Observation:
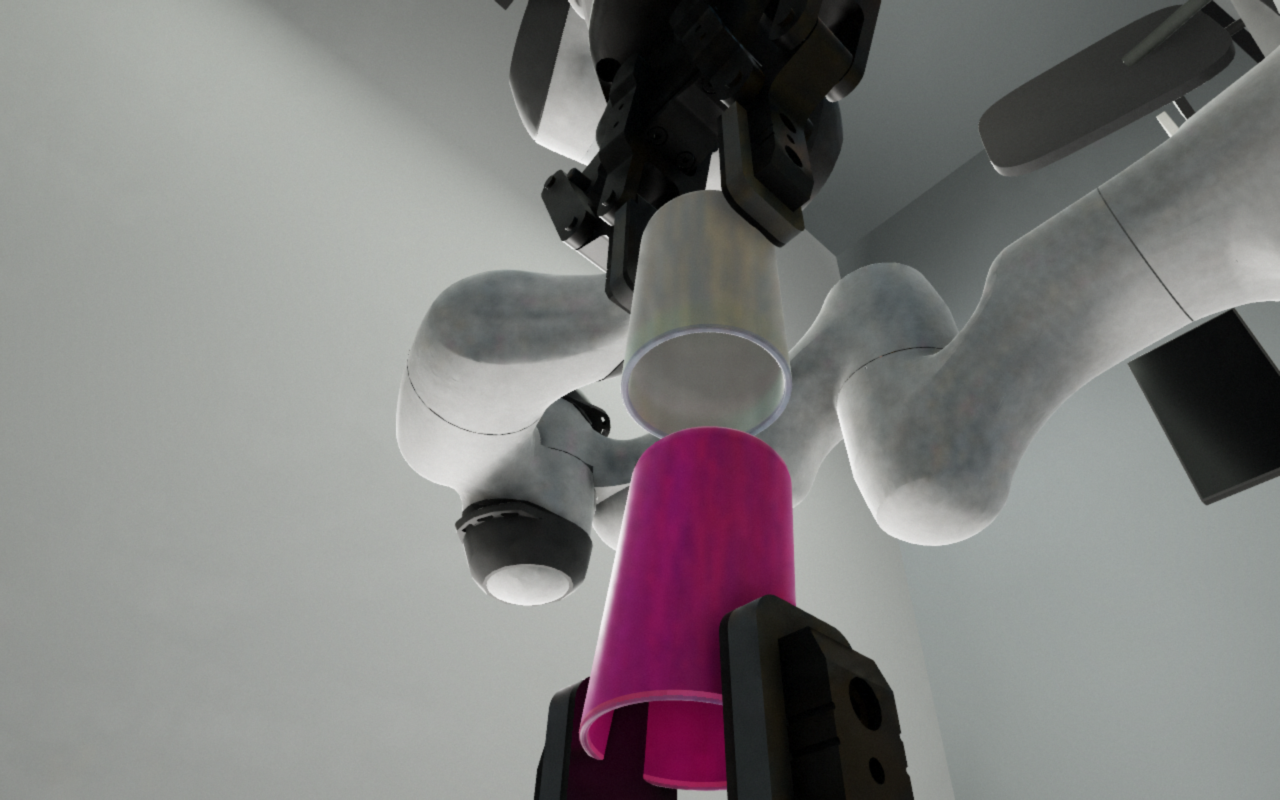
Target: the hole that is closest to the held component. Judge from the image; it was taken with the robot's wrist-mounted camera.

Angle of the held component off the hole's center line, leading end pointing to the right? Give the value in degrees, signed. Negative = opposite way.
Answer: 3.2
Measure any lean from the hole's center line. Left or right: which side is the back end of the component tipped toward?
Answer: Left
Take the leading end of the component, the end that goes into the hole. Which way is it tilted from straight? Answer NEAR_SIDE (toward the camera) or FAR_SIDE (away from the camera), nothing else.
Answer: FAR_SIDE
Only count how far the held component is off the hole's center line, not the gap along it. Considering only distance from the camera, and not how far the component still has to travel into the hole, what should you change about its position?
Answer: Move it farther from the camera
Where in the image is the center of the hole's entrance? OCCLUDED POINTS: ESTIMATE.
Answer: (705, 391)
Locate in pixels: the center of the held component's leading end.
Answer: (711, 470)
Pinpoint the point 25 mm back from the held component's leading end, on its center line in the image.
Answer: (708, 582)
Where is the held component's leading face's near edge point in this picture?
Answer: (710, 420)
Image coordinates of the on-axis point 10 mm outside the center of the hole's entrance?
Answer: (707, 427)
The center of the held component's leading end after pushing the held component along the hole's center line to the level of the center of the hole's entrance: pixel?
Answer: (708, 386)
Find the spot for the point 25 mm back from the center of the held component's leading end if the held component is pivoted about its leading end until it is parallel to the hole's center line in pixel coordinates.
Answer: (716, 585)
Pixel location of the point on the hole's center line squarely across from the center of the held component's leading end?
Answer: (709, 475)
